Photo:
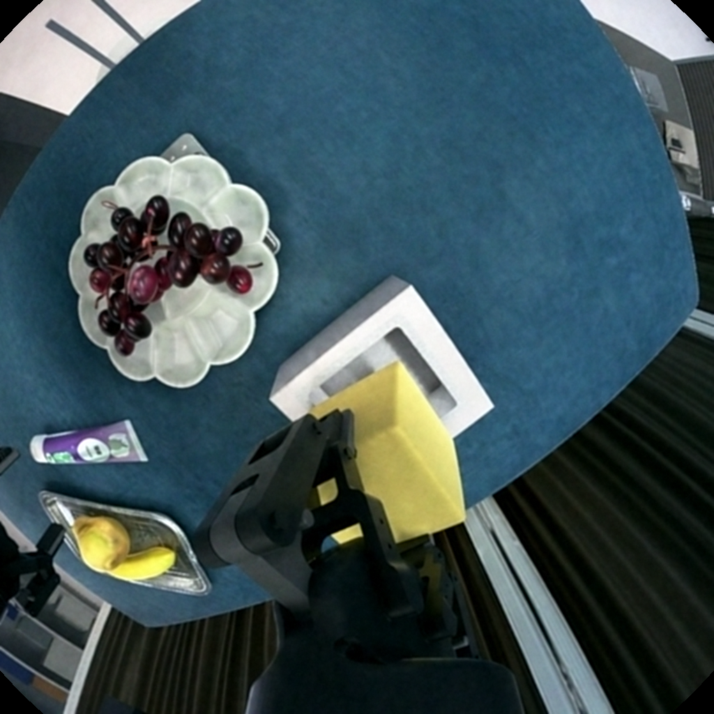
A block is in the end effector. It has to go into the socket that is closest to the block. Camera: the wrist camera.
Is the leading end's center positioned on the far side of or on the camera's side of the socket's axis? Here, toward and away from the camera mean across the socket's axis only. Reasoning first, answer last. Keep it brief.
Leading end at (381, 426), socket at (386, 401)
Gap along the axis ≈ 10.4 mm
Pushed straight in, it lands at (379, 418)
Its miss has a component of 13.4 px away from the camera
Scale that way ≈ 1.27 px/mm
Offset = 13.4 / 1.27 = 10.6 mm
Answer: Far side
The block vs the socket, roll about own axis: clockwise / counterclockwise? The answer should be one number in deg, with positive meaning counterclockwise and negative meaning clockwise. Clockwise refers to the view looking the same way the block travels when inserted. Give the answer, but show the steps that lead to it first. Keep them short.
Across its leading end, its midline runs from (339, 446) to (428, 402)
Matched to the socket, that would run from (341, 448) to (426, 399)
So it's rolled about 4° clockwise
Answer: -4
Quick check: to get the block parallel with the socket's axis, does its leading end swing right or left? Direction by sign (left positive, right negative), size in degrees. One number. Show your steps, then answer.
Leading end at (381, 426)
50 mm back along its center line: (373, 478)
If it were straight, that would be at (396, 475)
The difference has a component of 22.2 px left
At about 1.91 px/mm, that's 22.2 / 1.91 = 11.6 mm
Its back end leans asin(11.6 / 50) = 13° that way, so its leading end points right
Answer: 13
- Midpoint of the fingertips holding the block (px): (374, 468)
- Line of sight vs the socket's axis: 30 degrees
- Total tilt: 14 degrees
